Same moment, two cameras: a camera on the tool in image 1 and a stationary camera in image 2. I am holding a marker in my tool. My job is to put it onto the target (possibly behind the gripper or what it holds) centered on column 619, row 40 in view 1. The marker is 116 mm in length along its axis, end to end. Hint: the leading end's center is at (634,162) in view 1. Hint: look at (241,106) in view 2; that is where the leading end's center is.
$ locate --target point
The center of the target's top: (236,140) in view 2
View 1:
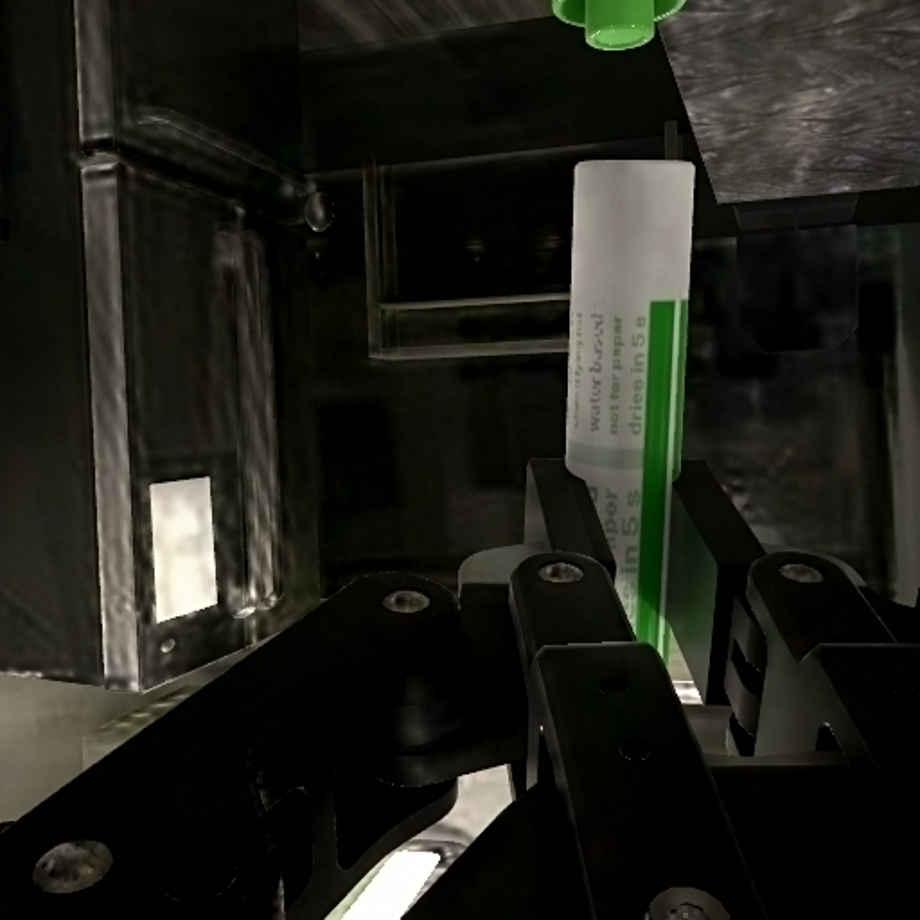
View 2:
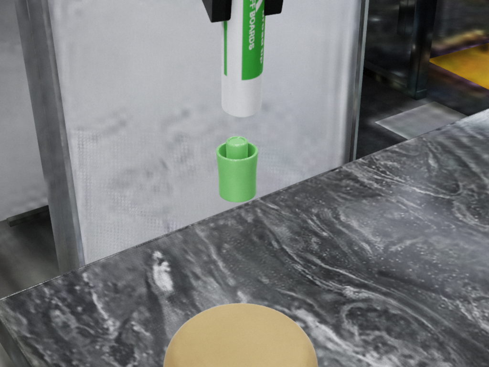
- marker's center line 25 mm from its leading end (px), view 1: (627,337)
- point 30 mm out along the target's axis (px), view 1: (625,253)
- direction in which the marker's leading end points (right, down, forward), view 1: [0.01, -0.98, -0.22]
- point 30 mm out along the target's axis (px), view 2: (236,76)
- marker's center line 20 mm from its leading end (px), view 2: (242,66)
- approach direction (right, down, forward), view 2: [0.01, 0.86, 0.51]
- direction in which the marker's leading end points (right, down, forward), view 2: [-0.02, 0.75, 0.67]
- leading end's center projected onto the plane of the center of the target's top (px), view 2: (241,141)
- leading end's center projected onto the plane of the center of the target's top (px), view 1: (631,43)
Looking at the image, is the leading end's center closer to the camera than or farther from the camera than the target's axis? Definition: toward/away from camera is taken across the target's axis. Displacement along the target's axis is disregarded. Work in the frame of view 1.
farther
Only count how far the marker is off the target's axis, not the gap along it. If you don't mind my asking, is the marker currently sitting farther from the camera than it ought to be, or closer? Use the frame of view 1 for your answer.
farther
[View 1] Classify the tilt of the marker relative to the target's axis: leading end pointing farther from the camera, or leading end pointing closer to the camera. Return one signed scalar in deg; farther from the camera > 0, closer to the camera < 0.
-10
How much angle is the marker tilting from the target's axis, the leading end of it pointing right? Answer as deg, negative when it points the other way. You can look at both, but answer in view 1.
4
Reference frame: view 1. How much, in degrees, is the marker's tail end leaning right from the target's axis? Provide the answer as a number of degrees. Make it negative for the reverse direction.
-4
